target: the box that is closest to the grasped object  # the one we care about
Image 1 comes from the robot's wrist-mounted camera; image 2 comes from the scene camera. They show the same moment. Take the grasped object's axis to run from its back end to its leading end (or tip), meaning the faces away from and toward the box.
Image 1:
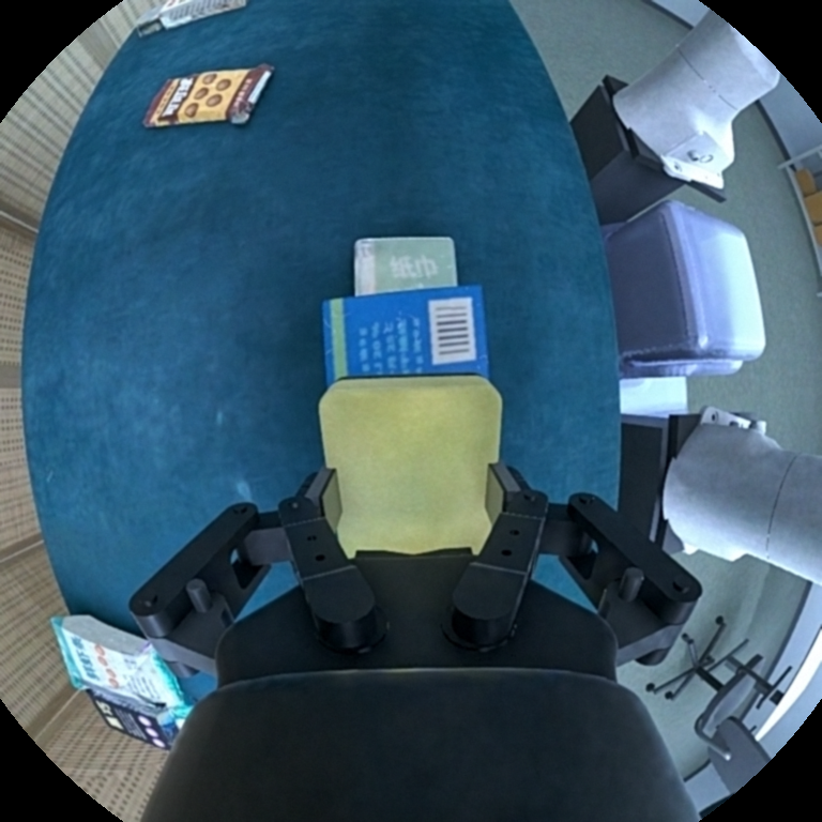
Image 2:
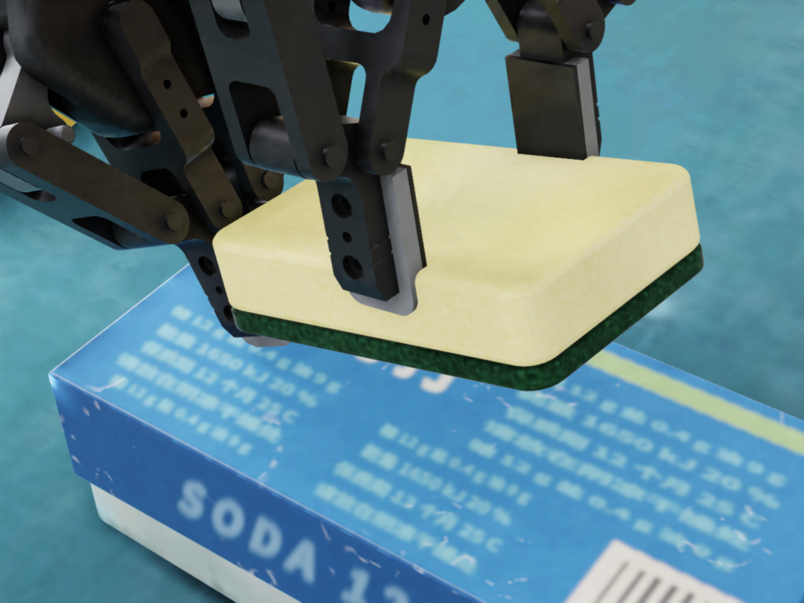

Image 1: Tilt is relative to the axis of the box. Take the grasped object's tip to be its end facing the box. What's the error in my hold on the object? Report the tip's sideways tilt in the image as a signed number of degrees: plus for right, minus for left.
5°

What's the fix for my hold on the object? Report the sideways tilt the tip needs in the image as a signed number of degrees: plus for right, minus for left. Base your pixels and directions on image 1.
-5°

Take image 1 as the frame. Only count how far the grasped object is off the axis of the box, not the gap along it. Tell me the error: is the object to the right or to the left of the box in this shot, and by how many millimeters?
To the left, 7 millimeters

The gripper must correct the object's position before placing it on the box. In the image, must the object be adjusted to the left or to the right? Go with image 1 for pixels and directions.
To the right

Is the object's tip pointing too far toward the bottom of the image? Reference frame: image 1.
No

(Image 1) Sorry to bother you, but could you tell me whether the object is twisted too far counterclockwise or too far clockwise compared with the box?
Clockwise

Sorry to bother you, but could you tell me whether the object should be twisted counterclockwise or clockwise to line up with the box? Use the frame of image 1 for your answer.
Counterclockwise
